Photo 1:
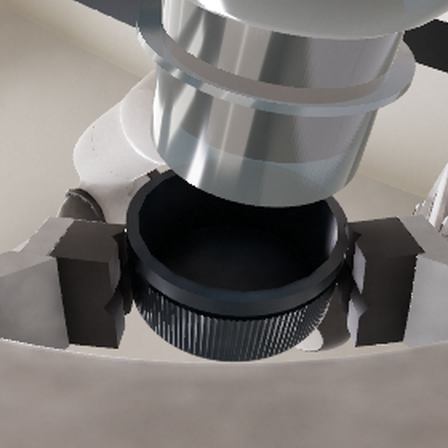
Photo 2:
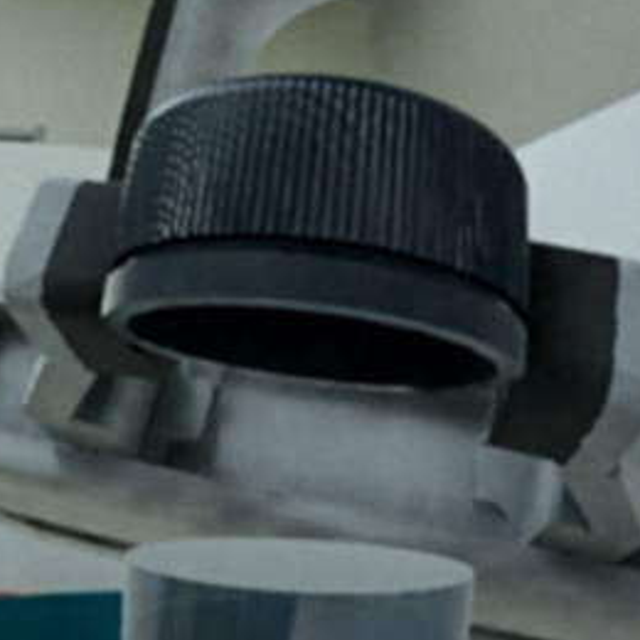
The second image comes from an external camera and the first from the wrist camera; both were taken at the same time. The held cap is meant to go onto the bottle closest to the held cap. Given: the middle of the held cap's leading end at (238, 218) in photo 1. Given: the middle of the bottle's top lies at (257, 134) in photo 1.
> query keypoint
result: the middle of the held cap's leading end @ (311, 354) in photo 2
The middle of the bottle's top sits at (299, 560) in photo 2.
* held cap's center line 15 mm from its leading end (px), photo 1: (232, 274)
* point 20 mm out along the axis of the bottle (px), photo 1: (236, 223)
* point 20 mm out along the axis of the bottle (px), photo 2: (308, 345)
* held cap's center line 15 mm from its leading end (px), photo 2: (327, 202)
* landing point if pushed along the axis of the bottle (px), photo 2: (302, 561)
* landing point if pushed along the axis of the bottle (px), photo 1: (259, 132)

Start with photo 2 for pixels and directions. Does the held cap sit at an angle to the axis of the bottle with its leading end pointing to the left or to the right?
left

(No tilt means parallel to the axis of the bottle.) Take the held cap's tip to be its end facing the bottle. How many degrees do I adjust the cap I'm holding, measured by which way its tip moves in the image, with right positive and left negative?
5.3°

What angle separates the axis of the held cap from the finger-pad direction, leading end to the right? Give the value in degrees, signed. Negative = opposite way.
4.2

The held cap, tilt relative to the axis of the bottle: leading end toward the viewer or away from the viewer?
toward

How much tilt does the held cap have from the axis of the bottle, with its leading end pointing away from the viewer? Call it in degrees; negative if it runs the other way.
-3.4

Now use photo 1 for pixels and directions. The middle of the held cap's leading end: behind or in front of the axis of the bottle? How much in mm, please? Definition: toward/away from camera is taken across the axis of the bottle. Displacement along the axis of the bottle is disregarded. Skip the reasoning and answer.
behind, 1 mm

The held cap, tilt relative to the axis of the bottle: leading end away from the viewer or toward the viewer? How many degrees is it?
away, 3.2 deg

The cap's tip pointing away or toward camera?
away
